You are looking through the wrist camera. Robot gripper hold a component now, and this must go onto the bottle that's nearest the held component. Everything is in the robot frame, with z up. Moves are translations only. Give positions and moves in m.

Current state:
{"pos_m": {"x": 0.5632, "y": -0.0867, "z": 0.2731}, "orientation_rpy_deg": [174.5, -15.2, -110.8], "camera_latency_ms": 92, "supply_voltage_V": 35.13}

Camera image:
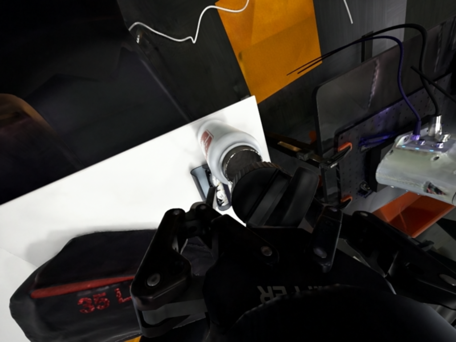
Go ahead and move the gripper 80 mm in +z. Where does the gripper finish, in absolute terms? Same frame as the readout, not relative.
{"x": 0.5632, "y": -0.0867, "z": 0.3531}
